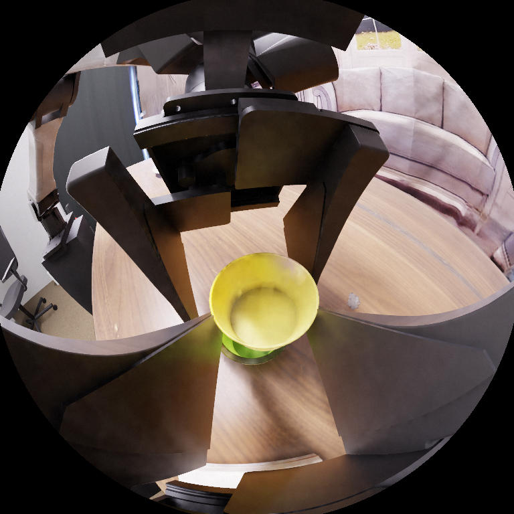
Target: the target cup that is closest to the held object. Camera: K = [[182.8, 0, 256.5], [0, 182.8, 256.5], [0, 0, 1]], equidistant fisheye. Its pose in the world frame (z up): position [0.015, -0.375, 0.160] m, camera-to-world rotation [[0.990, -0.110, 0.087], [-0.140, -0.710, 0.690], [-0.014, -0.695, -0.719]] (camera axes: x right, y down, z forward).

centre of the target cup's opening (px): (251, 325)
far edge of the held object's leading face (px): (262, 286)
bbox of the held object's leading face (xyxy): [227, 286, 299, 351]
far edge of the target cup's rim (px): (251, 297)
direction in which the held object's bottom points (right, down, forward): [0.02, 0.66, 0.75]
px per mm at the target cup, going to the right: 1.4
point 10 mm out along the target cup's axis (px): (250, 320)
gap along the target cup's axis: 22 mm
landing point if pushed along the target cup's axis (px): (263, 329)

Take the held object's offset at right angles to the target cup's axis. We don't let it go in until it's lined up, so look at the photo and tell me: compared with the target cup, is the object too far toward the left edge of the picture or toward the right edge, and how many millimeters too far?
Toward the right edge, 8 mm

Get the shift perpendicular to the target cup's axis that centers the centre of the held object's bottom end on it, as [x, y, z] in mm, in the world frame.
[-7.7, 4.4, 0.0]

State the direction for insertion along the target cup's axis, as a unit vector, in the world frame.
[0.00, 0.00, -1.00]

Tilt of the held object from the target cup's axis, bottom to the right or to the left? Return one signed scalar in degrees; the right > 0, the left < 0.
1

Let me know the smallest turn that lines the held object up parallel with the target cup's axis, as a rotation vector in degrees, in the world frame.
[-3, 1, 0]

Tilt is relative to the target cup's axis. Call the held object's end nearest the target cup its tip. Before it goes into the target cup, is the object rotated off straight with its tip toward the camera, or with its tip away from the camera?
It's rotated with its tip away from the camera.

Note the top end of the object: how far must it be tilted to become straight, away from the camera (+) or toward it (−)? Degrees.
3°

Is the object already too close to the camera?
Yes

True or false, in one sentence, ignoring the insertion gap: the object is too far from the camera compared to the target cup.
False, it is not too far from the camera.
